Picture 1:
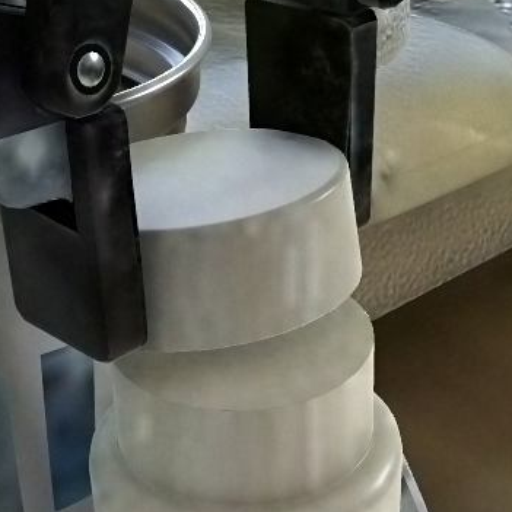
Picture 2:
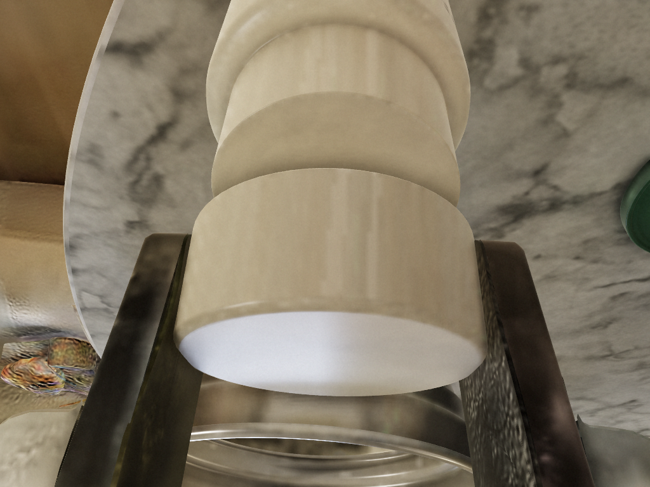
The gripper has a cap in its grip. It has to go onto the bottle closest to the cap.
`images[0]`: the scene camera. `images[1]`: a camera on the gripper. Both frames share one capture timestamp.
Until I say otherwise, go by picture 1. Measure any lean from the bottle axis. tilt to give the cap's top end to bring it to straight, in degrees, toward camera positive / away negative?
+7°

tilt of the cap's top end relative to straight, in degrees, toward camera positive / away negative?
-7°

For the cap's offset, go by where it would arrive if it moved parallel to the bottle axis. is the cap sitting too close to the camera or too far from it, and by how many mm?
too far from the camera, 4.3 mm

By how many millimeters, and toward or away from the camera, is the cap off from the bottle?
4.3 mm away from the camera.

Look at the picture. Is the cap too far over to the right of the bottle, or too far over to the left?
left

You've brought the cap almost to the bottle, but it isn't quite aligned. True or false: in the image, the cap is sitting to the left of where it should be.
True

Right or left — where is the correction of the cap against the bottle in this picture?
Right

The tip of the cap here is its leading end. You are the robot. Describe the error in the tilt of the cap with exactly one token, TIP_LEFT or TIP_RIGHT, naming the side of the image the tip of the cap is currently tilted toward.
TIP_RIGHT

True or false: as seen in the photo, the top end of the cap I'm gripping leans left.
True

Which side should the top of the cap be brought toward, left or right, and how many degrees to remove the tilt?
Right, 7°
